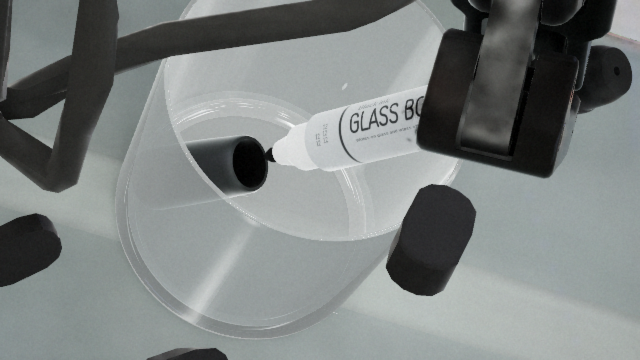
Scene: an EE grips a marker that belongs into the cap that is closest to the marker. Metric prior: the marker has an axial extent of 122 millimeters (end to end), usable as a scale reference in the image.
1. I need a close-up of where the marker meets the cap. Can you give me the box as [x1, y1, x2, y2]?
[220, 90, 380, 250]
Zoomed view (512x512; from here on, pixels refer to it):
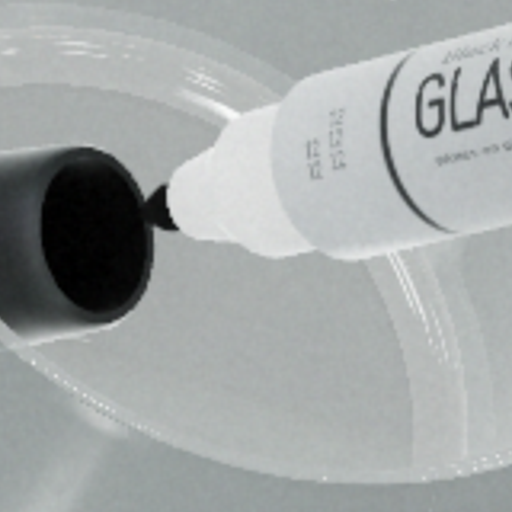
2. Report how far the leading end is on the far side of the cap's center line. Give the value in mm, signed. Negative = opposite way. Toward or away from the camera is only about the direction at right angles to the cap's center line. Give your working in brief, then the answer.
Leading end at (144, 213), cap at (93, 235)
Gap along the axis ≈ 7.2 mm
Pushed straight in, it lands at (82, 224)
Its miss has a component of 9.5 px to the near side
Scale that way ≈ 7.85 px/mm
Offset = 9.5 / 7.85 = 1.2 mm
Answer: -1.2
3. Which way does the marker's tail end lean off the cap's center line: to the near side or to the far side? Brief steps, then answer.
If it were straight, the marker would be seen about 48° from end-on
It's seen about 43° from end-on
Its tail end leans 48 - 43 = 5° to the near side, so its leading end points to the far side
Answer: Near side
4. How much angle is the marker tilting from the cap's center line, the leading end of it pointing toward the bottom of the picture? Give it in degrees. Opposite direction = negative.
+3
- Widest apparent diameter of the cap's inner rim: 156 px
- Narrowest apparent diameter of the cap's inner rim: 104 px
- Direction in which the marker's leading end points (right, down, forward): [-0.68, 0.15, 0.71]
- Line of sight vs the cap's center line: 48 degrees
